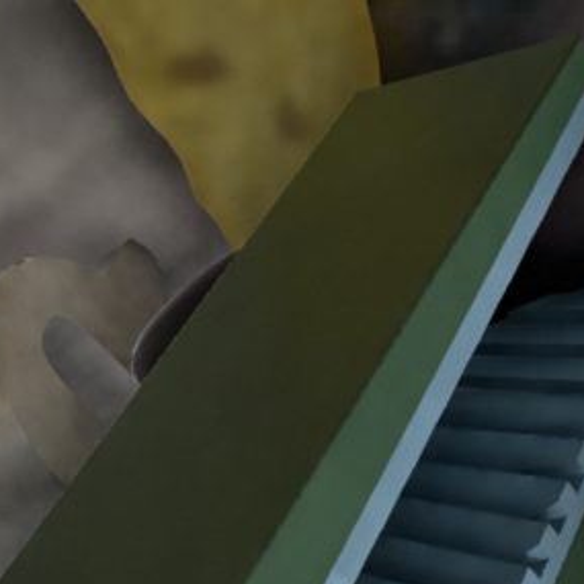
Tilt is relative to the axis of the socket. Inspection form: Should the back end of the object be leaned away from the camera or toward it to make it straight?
The back end should be leaned 5° away from the camera.

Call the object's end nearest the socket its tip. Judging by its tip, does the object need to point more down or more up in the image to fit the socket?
down

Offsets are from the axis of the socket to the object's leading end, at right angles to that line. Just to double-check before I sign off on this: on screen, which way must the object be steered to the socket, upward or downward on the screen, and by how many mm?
Upward, 1.8 mm

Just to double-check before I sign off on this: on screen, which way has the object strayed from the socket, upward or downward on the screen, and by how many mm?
Downward, 1.8 mm

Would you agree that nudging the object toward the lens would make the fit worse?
No

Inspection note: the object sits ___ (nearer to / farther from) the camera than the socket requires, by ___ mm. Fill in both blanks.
Farther from, 4.5 mm

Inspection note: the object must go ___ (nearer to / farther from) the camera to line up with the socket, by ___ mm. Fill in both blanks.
Nearer to, 4.5 mm
